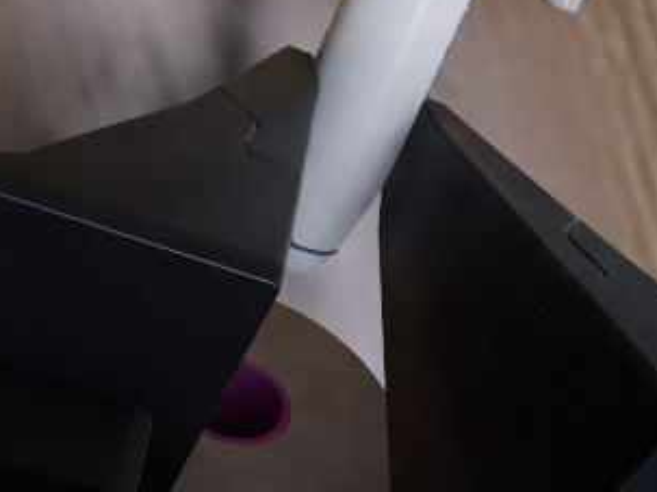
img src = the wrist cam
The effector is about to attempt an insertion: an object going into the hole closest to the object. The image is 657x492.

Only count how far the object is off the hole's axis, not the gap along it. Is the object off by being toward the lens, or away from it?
Toward the lens, 6.1 mm.
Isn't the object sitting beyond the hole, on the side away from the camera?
No
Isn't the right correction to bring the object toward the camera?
No
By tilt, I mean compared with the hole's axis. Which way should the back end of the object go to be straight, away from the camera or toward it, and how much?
Toward the camera, 5.7 degrees.
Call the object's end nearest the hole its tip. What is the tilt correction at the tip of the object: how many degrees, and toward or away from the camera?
5.7° away from the camera
